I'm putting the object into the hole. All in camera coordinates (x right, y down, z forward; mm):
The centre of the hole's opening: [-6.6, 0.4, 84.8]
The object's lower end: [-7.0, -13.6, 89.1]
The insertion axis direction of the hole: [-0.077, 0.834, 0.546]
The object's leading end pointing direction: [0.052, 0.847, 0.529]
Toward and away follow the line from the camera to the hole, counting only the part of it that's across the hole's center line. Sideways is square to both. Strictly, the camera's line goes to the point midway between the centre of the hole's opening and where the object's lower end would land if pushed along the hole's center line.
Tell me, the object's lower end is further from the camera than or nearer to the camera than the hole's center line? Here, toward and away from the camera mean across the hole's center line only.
Further
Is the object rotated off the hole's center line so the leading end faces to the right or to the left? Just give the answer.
Right
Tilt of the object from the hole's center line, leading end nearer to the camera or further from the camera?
Nearer
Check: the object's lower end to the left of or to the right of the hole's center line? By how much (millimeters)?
Left, 0.5 mm
